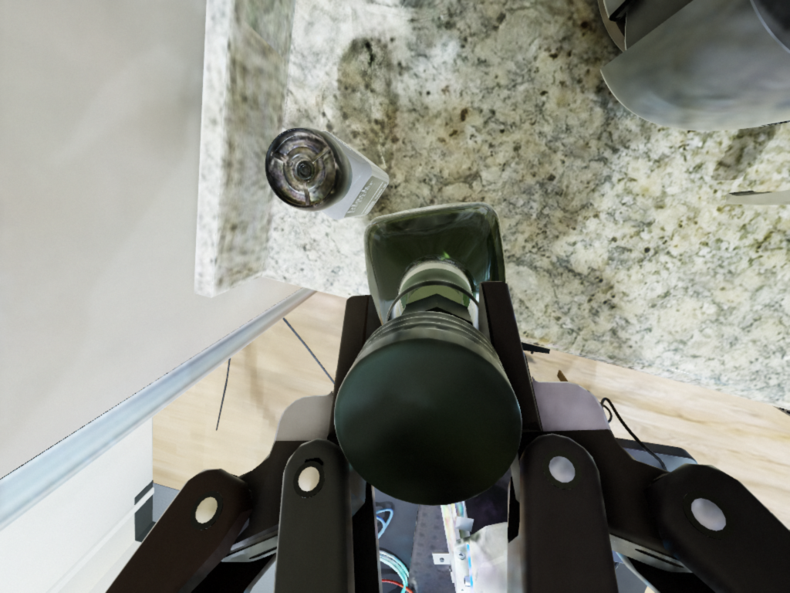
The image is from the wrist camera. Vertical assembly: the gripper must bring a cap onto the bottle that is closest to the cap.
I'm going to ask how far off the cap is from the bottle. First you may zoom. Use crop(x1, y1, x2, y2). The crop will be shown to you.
crop(260, 210, 550, 500)
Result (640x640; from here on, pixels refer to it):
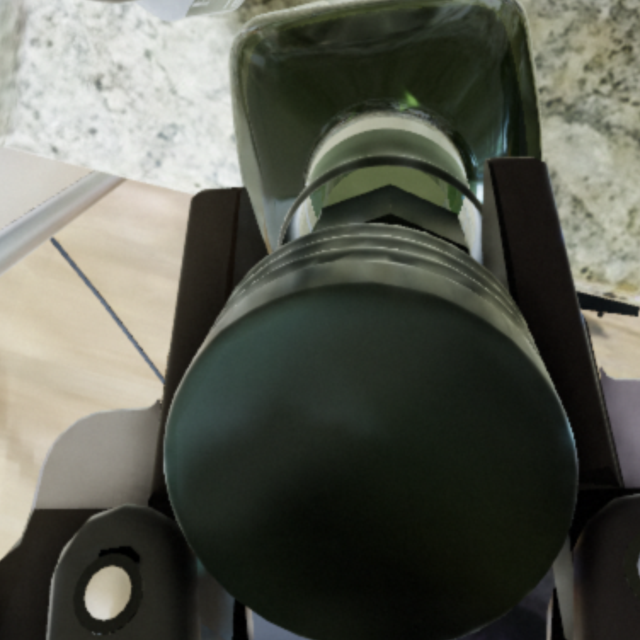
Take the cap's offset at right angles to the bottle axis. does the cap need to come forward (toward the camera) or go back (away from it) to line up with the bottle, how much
back, 3 mm
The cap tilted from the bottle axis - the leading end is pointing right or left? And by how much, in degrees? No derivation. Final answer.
0°
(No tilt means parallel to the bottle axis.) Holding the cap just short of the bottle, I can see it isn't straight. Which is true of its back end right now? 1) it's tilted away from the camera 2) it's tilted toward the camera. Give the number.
2
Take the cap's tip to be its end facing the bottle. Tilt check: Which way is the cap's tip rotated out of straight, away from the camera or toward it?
The tip is rotated 3° away from the camera.
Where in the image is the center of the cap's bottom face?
[369, 375]
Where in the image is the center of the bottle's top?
[385, 313]
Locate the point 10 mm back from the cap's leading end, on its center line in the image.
[366, 431]
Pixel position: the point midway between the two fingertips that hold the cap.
[368, 216]
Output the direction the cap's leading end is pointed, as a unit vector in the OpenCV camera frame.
[0.12, -0.23, 0.97]
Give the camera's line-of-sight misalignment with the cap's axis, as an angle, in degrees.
27
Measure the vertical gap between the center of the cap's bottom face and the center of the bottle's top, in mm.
20
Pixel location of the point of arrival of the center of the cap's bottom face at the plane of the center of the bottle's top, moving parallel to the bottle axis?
[373, 293]
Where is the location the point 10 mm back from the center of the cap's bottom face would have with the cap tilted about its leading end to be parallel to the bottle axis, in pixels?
[367, 436]
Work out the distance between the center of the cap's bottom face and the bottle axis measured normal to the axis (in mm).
3
